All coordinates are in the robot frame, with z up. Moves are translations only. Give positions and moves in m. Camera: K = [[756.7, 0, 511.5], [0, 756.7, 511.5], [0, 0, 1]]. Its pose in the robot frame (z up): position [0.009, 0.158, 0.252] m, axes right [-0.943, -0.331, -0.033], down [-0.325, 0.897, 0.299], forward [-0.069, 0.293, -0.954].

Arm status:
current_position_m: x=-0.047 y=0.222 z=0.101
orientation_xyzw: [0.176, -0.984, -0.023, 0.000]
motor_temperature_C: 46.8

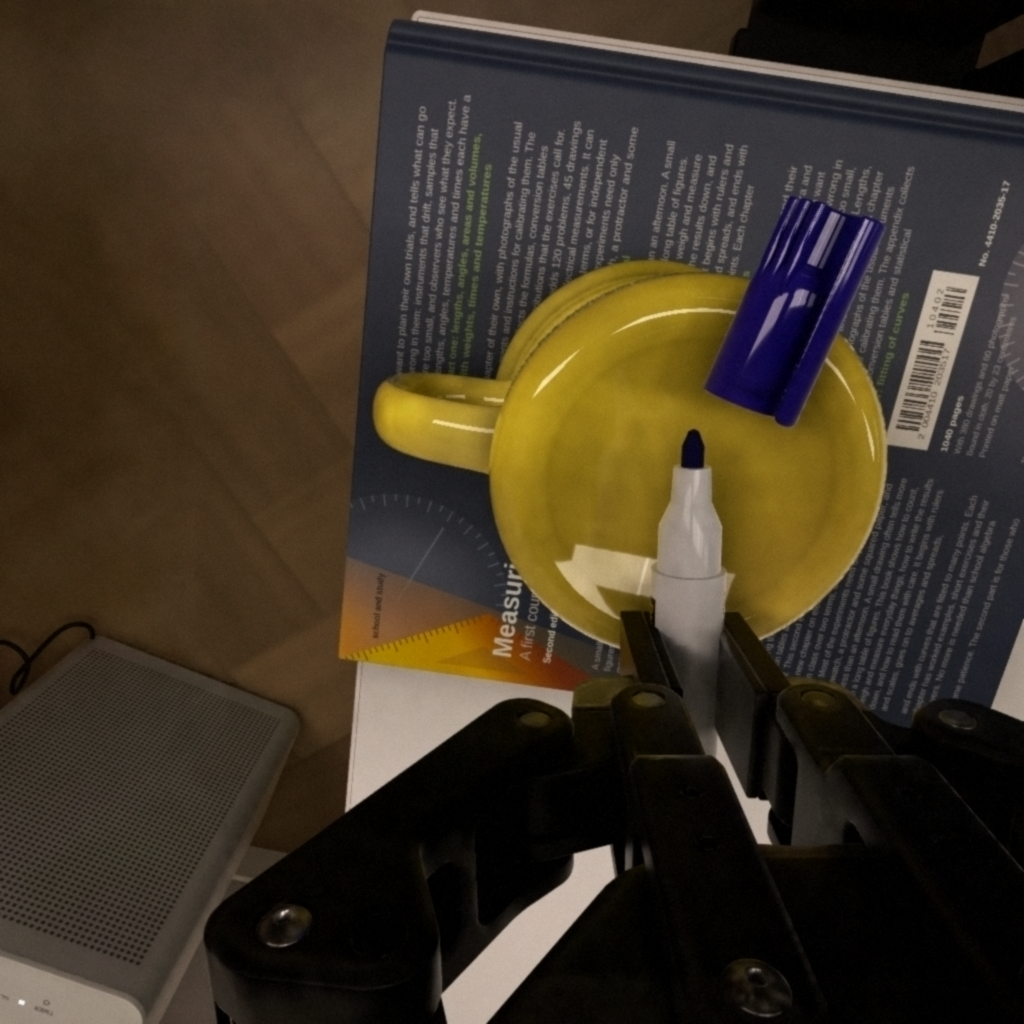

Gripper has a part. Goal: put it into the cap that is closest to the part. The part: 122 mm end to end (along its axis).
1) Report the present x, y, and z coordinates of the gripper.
x=-0.047 y=0.222 z=0.101

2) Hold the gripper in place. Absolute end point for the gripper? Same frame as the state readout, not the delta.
x=-0.047 y=0.222 z=0.101
